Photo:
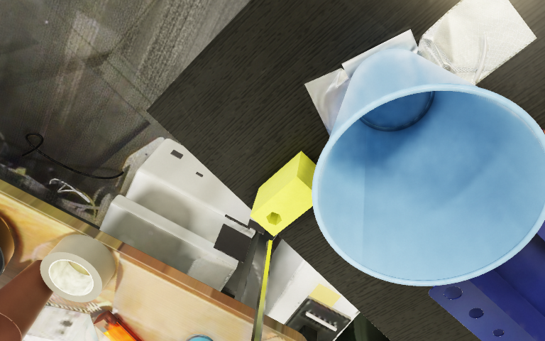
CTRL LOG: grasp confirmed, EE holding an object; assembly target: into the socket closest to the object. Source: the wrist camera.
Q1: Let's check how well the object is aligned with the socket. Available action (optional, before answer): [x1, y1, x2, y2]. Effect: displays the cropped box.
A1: [220, 190, 320, 290]
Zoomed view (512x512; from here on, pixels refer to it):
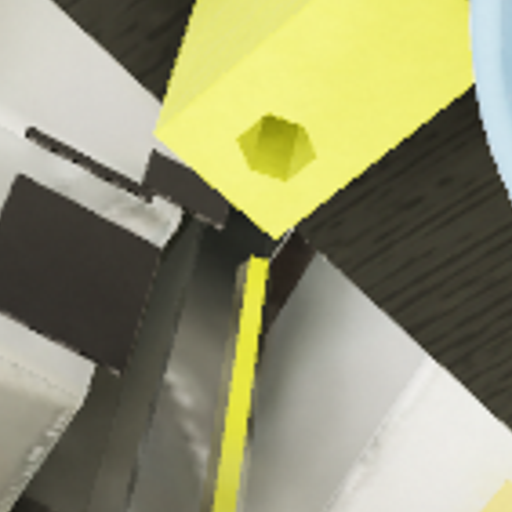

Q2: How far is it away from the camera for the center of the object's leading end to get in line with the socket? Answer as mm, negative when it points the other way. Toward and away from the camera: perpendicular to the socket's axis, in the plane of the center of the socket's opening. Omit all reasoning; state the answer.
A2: -9

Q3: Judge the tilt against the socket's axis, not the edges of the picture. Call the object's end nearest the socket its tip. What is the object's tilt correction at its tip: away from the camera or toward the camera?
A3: The tip needs 8° toward the camera.

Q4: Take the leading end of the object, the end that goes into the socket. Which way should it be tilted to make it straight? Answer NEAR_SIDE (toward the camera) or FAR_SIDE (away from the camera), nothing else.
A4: NEAR_SIDE
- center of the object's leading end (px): [256, 269]
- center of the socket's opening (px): [276, 148]
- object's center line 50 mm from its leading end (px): [211, 492]
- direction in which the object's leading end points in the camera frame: [0.09, -0.33, 0.94]
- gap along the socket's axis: 16 mm
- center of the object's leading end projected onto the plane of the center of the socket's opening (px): [272, 200]
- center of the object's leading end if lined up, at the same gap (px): [260, 215]
